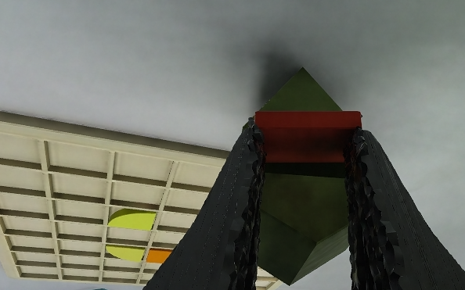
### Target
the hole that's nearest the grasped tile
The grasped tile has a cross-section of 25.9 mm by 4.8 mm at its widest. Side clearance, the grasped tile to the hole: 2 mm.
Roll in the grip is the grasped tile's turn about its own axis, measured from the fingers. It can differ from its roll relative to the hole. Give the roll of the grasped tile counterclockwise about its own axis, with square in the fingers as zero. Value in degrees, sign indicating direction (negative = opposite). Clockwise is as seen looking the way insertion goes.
2

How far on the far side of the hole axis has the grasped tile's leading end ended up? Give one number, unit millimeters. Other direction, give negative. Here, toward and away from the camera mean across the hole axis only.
-2.7

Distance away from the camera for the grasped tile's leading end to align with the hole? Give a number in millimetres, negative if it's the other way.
2.7

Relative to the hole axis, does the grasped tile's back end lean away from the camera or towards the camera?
towards

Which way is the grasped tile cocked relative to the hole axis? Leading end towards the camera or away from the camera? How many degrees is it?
away, 18 deg

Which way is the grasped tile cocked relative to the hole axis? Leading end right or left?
right

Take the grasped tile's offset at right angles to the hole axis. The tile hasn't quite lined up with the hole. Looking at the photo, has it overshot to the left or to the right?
It has overshot to the left.
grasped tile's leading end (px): (303, 155)
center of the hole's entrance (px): (310, 163)
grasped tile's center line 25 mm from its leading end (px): (308, 120)
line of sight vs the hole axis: 36 deg
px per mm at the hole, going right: 3.1
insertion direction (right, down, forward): [-0.22, 0.66, 0.72]
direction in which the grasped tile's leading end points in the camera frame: [-0.04, 0.46, 0.89]
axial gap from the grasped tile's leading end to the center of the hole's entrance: 6.6 mm
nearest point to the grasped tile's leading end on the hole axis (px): (315, 152)
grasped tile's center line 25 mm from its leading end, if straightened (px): (326, 100)
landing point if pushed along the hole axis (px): (299, 166)
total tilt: 18 deg
